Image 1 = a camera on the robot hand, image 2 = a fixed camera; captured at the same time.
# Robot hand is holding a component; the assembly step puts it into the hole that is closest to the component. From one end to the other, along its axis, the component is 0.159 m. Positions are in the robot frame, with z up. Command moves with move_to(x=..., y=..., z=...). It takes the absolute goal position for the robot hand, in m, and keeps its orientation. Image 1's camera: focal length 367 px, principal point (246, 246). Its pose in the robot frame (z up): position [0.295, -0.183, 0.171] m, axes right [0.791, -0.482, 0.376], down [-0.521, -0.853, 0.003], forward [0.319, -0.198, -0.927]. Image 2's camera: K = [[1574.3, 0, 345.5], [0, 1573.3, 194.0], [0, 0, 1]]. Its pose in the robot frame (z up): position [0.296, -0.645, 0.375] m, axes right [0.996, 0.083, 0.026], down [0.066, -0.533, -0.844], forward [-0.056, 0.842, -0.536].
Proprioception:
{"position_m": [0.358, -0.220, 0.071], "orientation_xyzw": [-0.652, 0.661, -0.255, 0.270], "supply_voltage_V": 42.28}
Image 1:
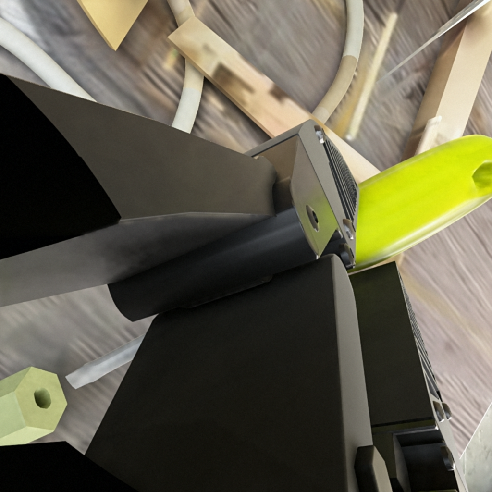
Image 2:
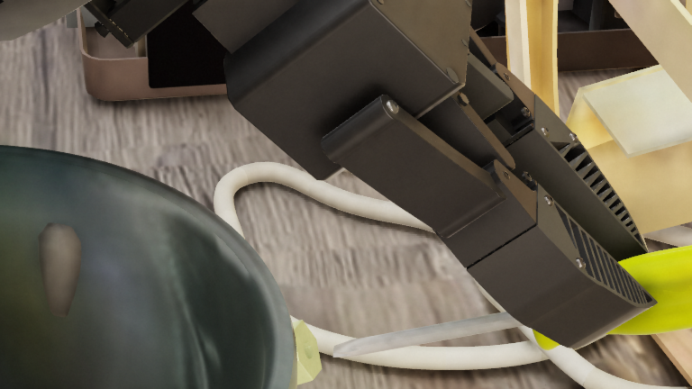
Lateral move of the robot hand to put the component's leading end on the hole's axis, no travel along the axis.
move_to(x=0.356, y=-0.219, z=0.074)
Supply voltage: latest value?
42.28 V
